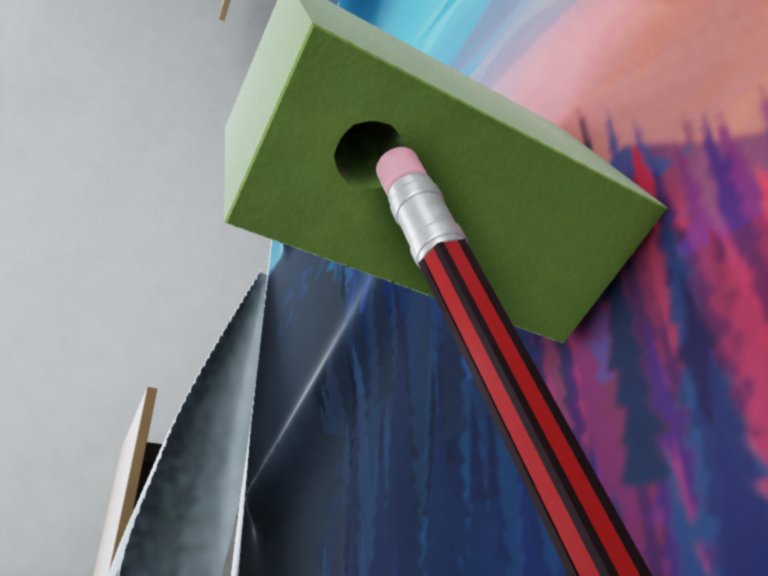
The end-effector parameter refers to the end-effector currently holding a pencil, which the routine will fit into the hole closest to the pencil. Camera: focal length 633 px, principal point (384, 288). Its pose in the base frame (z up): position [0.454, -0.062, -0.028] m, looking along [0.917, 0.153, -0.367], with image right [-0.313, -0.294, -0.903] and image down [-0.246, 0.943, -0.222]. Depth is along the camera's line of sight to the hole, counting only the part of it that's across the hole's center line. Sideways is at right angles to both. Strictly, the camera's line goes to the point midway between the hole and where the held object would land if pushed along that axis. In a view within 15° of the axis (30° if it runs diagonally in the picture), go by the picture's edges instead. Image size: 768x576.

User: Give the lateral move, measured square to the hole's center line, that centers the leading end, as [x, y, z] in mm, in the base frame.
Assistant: [0.2, 0.5, 4.0]
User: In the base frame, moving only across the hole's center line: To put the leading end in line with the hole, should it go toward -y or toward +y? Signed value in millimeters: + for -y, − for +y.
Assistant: -0.5
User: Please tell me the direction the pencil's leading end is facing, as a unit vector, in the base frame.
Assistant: [0.82, -0.52, 0.23]
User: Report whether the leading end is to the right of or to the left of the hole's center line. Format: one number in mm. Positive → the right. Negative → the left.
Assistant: 3.0
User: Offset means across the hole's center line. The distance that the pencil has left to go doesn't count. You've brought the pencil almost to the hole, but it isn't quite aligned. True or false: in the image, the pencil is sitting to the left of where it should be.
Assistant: False
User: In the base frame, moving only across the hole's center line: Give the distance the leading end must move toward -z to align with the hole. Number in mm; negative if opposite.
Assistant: -4.0
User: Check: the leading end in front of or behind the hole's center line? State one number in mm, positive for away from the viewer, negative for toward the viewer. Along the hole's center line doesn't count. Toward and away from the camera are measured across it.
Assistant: 2.7
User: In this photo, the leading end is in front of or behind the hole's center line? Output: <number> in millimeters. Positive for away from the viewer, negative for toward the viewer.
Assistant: 2.7
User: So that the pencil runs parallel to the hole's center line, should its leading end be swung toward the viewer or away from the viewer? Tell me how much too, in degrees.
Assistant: Away, 19°
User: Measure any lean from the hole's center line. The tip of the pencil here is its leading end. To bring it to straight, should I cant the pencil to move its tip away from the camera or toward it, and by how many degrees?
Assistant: Tip away from the camera, 19°
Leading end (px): (395, 162)
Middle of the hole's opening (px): (370, 156)
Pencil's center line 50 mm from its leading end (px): (533, 429)
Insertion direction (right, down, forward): [-0.20, -0.53, 0.82]
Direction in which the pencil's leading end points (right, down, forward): [-0.31, -0.74, 0.59]
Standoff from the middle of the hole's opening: 1.0 mm
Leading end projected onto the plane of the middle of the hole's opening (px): (394, 160)
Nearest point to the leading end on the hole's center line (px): (371, 158)
